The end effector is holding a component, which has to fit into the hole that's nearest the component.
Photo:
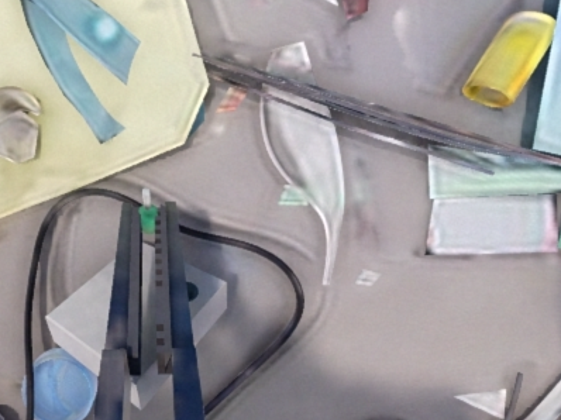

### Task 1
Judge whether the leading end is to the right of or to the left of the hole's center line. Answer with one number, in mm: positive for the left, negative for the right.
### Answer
9.7
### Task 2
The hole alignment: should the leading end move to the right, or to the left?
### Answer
Right
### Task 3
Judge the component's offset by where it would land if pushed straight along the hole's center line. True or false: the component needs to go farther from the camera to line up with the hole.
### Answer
False
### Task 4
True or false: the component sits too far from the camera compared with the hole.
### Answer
True
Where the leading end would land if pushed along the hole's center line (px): (157, 282)
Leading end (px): (150, 229)
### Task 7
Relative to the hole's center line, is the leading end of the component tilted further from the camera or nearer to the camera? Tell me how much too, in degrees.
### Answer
Nearer, 0.7°
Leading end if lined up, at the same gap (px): (179, 237)
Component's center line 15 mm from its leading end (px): (146, 193)
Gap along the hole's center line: 26.0 mm
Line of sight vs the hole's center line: 43.1°
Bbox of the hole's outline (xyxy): [173, 283, 195, 300]
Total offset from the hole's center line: 11.5 mm
